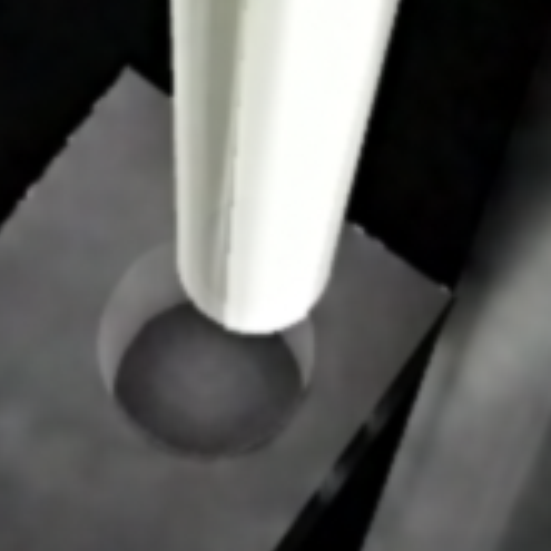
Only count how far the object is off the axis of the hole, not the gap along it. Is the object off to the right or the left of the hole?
It's off to the right.

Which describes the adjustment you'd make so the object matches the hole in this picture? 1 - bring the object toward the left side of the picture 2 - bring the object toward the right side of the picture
1

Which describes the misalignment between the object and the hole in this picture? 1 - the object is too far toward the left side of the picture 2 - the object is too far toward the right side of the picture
2

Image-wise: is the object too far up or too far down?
Too far up

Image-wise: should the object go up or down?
Down

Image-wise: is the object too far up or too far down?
Too far up
